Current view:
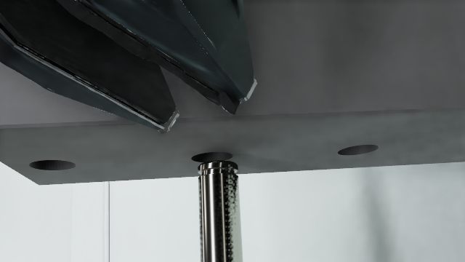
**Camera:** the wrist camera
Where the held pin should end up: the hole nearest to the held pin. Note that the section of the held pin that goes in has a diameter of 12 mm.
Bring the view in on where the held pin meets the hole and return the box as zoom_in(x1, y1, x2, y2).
zoom_in(110, 82, 290, 262)
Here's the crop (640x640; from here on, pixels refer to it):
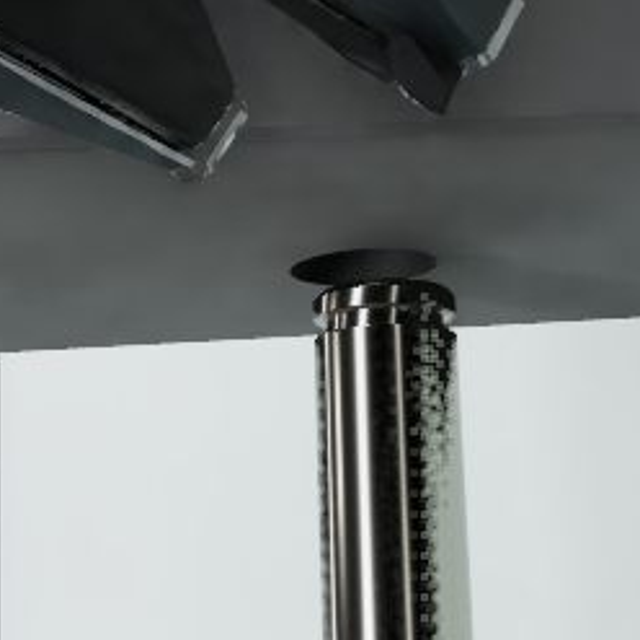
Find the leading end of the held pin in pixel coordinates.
x=383, y=293
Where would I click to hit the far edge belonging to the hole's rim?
x=365, y=285
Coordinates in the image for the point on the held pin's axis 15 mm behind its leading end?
x=391, y=474
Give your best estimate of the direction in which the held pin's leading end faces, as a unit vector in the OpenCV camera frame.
[-0.05, -0.95, 0.30]
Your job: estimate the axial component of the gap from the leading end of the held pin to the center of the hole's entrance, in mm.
2.8
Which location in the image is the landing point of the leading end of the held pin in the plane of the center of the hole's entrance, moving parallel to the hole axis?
x=381, y=261
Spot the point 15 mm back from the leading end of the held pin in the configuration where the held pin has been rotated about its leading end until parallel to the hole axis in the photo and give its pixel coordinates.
x=396, y=473
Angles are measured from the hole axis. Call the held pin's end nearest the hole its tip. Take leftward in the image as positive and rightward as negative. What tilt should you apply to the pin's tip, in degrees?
1.6°
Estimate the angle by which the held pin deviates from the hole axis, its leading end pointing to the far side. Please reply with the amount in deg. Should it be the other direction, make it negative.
0.4
